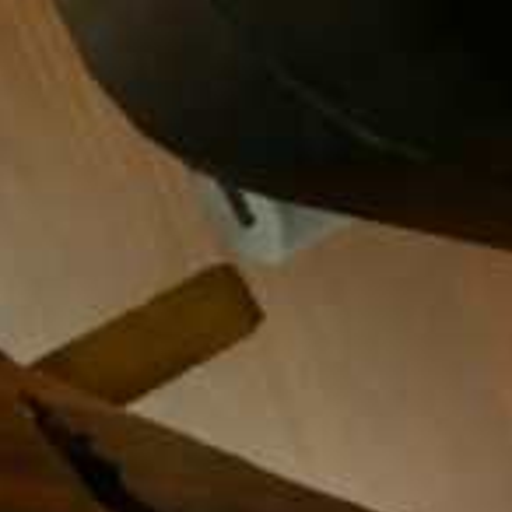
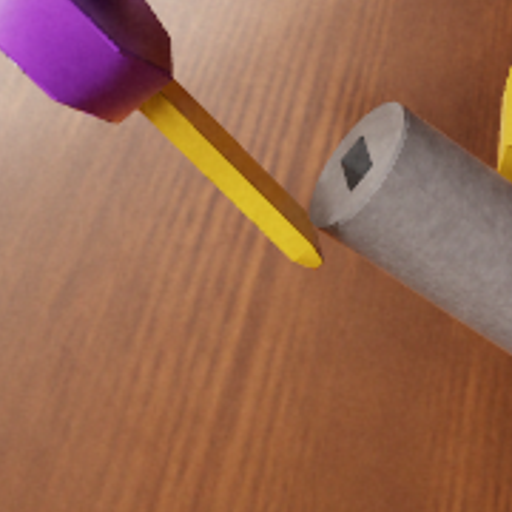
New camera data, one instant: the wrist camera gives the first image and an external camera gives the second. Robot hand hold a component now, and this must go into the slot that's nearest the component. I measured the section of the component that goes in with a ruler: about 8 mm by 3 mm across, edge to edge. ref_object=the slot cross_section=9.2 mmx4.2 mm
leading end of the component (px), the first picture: [248, 290]
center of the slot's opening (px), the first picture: [227, 185]
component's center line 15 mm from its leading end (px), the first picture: [130, 356]
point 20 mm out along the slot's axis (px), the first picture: [46, 279]
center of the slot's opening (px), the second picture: [356, 163]
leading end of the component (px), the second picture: [316, 252]
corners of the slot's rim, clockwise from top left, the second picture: [362, 134], [373, 166], [349, 193], [340, 160]
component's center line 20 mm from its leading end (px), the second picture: [194, 131]
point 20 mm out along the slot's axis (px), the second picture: [217, 68]
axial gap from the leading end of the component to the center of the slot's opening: 0.5 mm
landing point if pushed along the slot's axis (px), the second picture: [320, 255]
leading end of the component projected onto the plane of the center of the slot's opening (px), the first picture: [252, 288]

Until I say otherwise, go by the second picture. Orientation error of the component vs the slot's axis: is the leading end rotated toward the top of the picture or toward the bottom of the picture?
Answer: down

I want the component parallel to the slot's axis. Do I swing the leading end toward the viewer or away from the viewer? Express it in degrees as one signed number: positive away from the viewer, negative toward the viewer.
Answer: -4

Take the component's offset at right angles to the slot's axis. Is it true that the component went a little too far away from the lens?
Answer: No

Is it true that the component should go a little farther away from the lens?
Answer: Yes

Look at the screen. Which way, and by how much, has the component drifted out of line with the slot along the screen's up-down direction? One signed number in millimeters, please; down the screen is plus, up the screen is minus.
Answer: +10.7 mm

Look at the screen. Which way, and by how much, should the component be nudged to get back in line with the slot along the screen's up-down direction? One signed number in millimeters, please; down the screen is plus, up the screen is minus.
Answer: -10.7 mm
